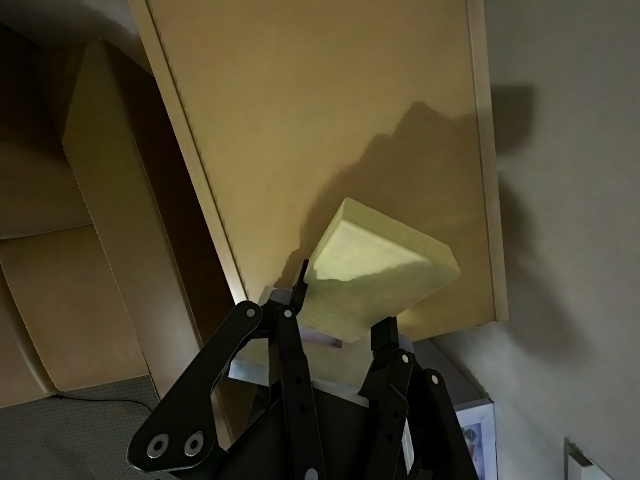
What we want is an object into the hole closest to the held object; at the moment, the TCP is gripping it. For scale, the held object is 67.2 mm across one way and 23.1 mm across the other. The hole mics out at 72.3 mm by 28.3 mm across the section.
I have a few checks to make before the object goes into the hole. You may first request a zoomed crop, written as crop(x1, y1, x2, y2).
crop(200, 100, 540, 440)
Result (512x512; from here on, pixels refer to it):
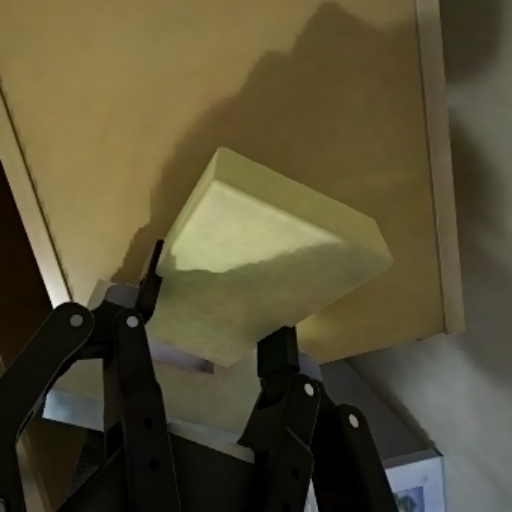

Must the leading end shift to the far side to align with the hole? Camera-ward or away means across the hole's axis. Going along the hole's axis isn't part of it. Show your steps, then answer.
Leading end at [178, 330], hole at [163, 342]
Gap along the axis ≈ 30.9 mm
Pushed straight in, it lands at [163, 362]
Its miss has a component of 17.4 px to the near side
Scale that way ≈ 1.28 px/mm
Offset = 17.4 / 1.28 = 13.6 mm
So: Yes

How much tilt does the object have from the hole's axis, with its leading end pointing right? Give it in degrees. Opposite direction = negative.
-10

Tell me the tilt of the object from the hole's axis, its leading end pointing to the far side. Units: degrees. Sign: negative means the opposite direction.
+15

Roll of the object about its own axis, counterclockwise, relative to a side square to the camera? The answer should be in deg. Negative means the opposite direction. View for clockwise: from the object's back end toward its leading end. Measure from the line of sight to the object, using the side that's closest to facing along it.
+31

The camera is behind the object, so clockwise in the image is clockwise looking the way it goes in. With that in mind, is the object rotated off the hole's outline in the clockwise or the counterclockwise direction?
It's rotated off in the clockwise direction.

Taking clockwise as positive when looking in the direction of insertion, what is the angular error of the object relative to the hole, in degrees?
2°

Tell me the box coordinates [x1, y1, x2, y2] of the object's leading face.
[119, 293, 229, 368]

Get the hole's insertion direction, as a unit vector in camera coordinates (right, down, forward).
[-0.32, 0.84, 0.43]

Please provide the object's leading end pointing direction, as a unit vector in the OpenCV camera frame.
[-0.38, 0.65, 0.66]
